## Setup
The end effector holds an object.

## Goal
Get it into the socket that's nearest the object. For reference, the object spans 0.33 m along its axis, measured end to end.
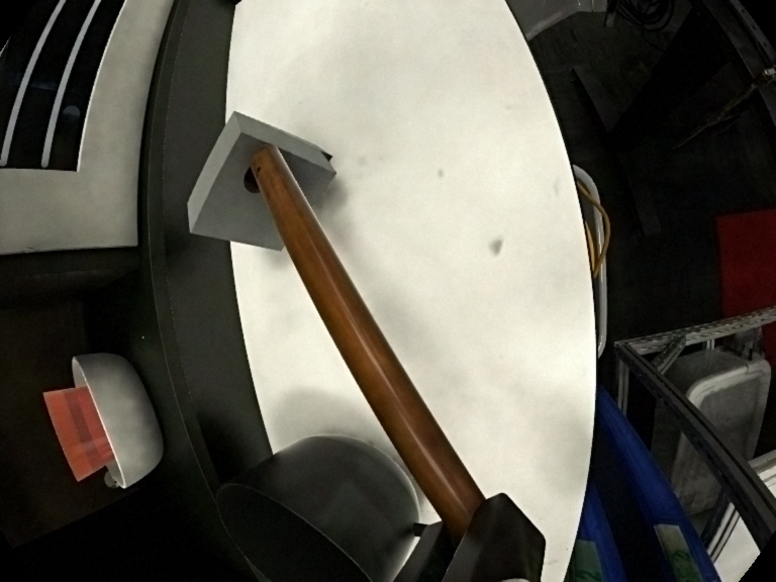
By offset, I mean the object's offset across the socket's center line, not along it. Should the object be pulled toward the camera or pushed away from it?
pushed

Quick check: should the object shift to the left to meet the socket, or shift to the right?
It should shift to the left.
